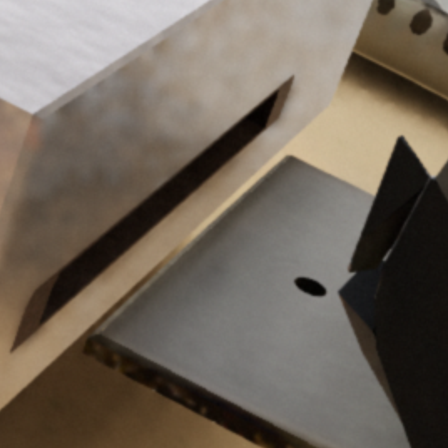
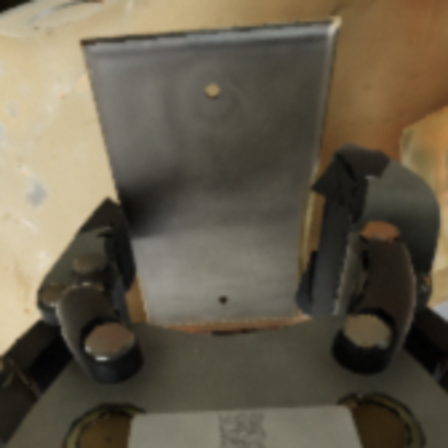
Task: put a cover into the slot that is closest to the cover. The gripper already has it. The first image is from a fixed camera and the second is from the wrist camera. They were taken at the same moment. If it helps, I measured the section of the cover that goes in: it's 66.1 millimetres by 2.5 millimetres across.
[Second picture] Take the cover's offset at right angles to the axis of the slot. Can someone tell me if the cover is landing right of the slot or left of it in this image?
It's landing left of it.

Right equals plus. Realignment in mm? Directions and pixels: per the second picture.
2.8 mm

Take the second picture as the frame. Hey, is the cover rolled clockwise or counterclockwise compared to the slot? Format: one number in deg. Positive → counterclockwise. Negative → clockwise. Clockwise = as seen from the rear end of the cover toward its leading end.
-1

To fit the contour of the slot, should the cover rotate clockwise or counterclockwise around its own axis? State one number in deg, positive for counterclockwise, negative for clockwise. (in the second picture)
1

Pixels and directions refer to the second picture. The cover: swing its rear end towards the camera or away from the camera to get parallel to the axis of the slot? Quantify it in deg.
0°

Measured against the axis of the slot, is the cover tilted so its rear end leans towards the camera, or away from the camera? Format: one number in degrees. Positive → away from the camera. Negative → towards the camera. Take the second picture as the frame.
0

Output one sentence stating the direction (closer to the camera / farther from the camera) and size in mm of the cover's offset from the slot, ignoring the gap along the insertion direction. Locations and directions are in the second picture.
The cover is 5.4 mm farther from the camera.

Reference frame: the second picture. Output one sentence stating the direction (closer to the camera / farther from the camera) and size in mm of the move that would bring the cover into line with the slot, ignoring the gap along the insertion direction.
Move it 5.4 mm closer to the camera.

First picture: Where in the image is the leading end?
[196, 238]

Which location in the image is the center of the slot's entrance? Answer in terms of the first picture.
[175, 191]

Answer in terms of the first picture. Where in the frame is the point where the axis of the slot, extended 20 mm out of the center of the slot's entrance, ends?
[330, 268]

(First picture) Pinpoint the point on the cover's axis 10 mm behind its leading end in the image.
[272, 276]

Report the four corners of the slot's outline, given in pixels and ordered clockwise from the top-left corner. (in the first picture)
[56, 275], [280, 87], [264, 127], [38, 326]

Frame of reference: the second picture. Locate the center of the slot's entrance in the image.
[230, 335]

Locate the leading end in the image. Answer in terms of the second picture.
[223, 321]

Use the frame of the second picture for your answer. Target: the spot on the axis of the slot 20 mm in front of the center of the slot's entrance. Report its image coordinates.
[229, 304]

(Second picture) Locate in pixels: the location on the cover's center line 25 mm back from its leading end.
[221, 279]

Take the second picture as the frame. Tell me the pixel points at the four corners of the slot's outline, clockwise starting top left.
[151, 336], [306, 325], [309, 335], [151, 347]

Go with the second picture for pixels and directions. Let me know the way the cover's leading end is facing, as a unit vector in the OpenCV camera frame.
[0.03, 0.69, 0.72]

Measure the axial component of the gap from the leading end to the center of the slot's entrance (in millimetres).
3.8

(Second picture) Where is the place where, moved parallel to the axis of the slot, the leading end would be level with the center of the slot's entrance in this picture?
[223, 327]

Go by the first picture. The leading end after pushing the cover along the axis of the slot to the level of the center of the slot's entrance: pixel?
[168, 223]
